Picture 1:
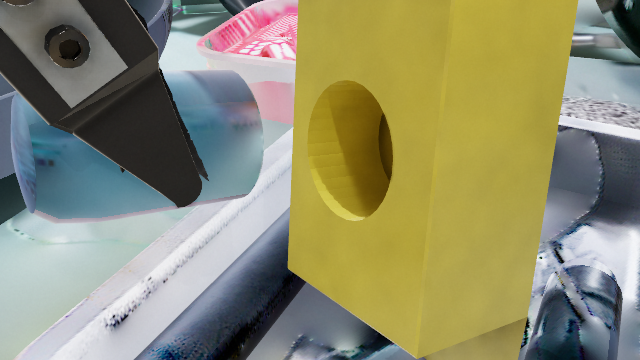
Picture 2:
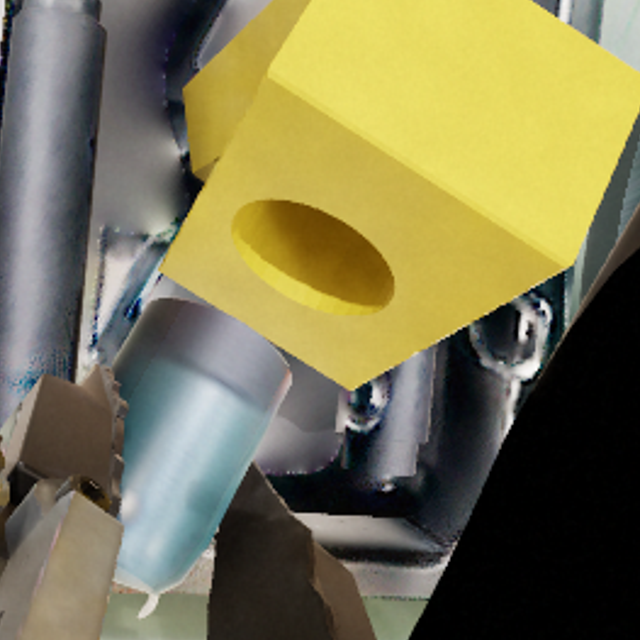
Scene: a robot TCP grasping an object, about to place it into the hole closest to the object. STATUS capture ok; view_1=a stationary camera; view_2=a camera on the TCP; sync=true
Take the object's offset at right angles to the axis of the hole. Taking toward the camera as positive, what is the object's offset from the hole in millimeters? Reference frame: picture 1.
-7 mm
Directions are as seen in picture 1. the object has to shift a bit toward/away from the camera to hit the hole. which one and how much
toward, 7 mm
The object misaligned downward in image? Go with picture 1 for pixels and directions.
No
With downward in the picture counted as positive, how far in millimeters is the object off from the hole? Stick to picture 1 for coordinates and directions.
-6 mm
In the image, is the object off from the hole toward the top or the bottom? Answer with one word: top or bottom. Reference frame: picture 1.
top
